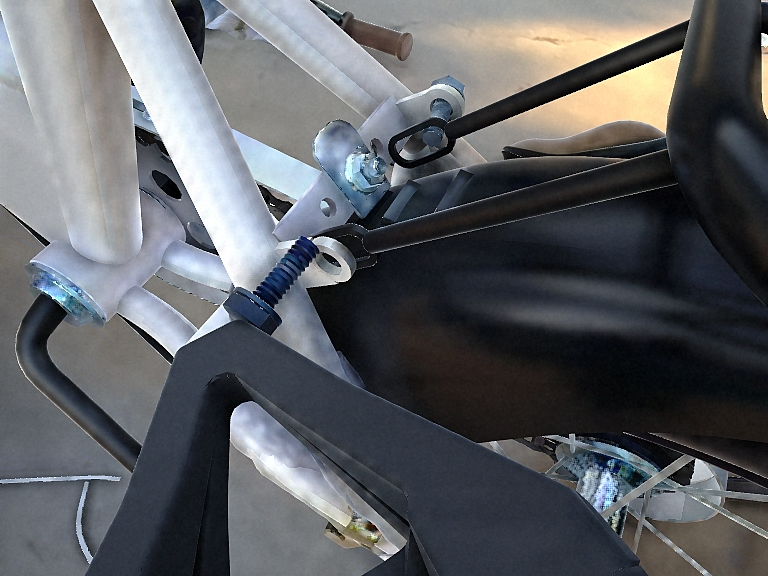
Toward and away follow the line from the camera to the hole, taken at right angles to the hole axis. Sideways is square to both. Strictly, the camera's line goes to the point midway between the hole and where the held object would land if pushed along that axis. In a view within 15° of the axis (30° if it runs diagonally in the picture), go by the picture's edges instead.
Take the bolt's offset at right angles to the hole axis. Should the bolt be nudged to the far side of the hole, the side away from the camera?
Yes
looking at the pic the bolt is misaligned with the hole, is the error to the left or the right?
to the left
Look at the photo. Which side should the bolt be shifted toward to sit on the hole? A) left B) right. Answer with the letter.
B
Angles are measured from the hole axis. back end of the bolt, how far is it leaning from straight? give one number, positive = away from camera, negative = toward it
+14°
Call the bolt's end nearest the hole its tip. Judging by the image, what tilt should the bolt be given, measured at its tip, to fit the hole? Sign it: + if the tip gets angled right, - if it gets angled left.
-2°
